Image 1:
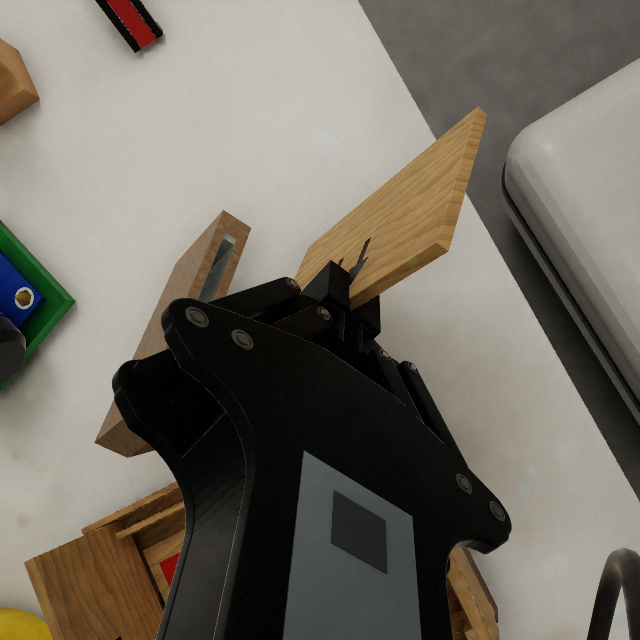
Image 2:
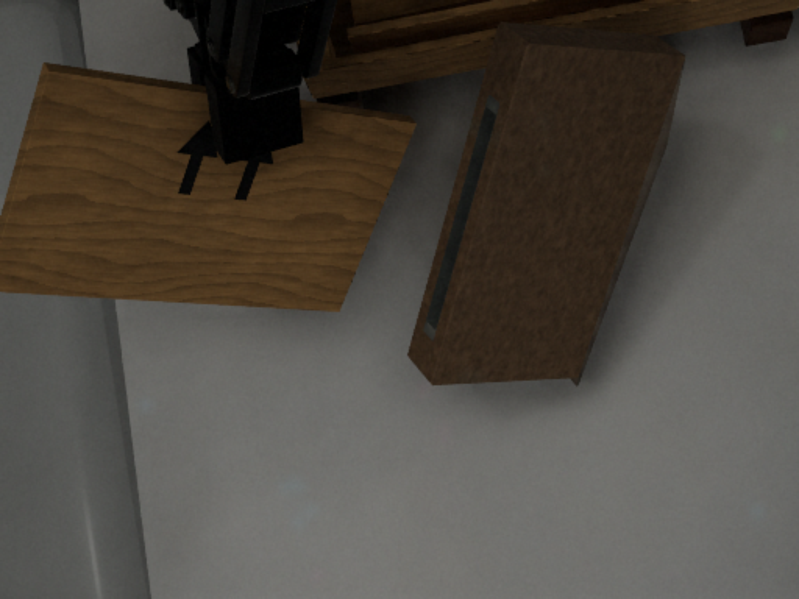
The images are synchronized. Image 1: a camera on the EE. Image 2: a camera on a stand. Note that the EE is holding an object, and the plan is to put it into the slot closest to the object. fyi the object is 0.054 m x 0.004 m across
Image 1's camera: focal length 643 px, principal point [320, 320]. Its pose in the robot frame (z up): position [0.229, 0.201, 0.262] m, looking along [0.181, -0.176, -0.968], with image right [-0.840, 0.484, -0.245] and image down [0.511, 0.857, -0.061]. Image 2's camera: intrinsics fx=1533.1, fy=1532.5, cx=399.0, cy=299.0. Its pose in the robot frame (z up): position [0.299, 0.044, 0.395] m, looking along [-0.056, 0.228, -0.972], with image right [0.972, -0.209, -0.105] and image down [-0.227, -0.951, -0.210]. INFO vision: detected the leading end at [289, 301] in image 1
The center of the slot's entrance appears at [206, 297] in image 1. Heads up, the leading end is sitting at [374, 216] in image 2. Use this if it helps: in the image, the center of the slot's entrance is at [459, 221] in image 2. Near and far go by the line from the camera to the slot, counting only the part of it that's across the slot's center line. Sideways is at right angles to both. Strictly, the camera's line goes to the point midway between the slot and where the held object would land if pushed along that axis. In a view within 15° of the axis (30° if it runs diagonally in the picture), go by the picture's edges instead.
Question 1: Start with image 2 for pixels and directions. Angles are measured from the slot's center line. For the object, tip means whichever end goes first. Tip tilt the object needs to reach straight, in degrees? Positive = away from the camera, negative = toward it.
-4°
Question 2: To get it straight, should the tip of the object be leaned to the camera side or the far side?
Lean it 4° to the camera side.
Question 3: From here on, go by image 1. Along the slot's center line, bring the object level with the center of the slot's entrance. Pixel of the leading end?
[280, 308]
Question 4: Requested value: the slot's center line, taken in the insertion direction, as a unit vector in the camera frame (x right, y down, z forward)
[-0.58, 0.41, 0.71]
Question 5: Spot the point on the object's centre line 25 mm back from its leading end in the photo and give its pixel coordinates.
[326, 274]
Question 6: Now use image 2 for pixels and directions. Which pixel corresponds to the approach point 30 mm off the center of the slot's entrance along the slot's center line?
[342, 220]
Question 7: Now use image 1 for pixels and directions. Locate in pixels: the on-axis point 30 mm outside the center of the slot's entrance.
[250, 255]
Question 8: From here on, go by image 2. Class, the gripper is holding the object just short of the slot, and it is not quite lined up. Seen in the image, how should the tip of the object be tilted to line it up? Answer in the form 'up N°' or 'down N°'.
up 4°
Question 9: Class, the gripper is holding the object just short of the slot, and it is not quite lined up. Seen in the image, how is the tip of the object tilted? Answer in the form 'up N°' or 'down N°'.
down 4°
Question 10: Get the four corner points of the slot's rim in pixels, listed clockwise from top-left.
[485, 106], [496, 115], [435, 330], [426, 320]
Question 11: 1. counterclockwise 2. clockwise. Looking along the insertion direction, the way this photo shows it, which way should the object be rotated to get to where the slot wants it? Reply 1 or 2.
1
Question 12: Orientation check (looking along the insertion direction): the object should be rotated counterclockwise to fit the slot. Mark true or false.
True
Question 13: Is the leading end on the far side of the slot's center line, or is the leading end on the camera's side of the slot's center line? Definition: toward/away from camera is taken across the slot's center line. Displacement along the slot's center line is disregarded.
Far side
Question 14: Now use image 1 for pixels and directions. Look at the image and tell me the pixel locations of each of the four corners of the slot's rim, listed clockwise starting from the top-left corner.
[223, 237], [234, 244], [187, 366], [173, 359]
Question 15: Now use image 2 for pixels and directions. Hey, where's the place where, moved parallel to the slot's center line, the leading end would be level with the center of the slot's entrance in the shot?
[394, 217]
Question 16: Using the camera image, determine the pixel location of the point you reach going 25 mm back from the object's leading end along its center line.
[283, 207]
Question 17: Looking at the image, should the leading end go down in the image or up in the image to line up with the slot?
Down
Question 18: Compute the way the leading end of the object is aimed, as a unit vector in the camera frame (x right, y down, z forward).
[0.83, 0.05, 0.55]
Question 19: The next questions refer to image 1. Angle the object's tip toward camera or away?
toward
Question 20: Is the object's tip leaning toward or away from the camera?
It's leaning away from the camera.
